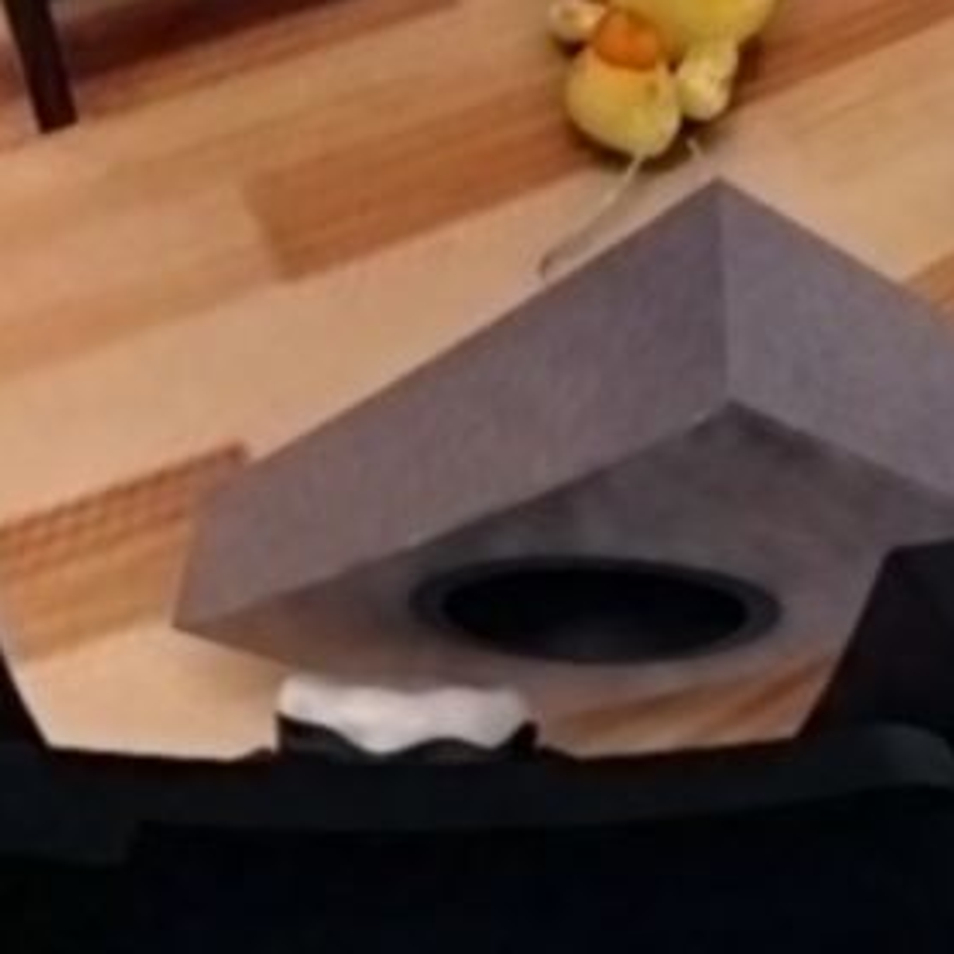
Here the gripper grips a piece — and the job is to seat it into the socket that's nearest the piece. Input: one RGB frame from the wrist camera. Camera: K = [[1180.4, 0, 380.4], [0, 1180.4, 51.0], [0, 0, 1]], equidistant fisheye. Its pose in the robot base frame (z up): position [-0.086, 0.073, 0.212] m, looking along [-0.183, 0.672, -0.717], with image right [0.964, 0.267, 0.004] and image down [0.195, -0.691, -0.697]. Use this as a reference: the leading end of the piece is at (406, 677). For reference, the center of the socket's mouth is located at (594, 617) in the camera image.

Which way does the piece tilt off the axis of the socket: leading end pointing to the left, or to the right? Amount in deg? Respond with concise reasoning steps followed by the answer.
Leading end at (406, 677)
10 mm back along its center line: (403, 750)
If it were straight, that would be at (396, 748)
The difference has a component of 5.4 px to the right
At about 7.78 px/mm, that's 5.4 / 7.78 = 0.7 mm
Its tail end leans asin(0.7 / 10) = 4° that way, so its leading end points to the left
So: 4 degrees left
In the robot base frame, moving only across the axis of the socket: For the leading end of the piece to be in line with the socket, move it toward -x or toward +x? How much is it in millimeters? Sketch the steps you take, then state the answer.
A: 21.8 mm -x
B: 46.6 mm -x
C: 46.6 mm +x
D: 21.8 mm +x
Move to the right ≈ 22.9 mm, along [0.99, 0.14, 0.07]
Move further from the camera ≈ -12.2 mm, along [0.07, 0.01, -1.00]
x: 22.9 × 0.99 + -12.2 × 0.07 = 21.8 mm
So: D
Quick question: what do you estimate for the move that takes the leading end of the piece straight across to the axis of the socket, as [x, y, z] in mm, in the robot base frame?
[21.8, 3.0, 13.6]
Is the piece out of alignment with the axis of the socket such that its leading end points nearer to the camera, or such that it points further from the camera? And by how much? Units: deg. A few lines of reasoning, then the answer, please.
If it were straight, the piece would be seen about 76° from end-on
It's seen about 92° from end-on
Its tail end leans 92 - 76 = 16° further from the camera, so its leading end points nearer to the camera
So: 16 degrees nearer
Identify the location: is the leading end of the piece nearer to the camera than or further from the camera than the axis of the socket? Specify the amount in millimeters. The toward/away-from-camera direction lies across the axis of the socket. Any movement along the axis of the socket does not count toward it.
12.2 mm further
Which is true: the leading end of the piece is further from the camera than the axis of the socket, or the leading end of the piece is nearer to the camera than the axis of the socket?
Further
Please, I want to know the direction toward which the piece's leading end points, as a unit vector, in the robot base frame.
[-0.22, 0.94, 0.27]
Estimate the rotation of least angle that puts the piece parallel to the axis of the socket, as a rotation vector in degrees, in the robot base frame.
[-16, -2, -5]
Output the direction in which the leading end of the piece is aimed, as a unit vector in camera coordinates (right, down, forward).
[0.04, -0.88, 0.47]
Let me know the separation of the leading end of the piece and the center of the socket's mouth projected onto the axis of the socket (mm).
6.6
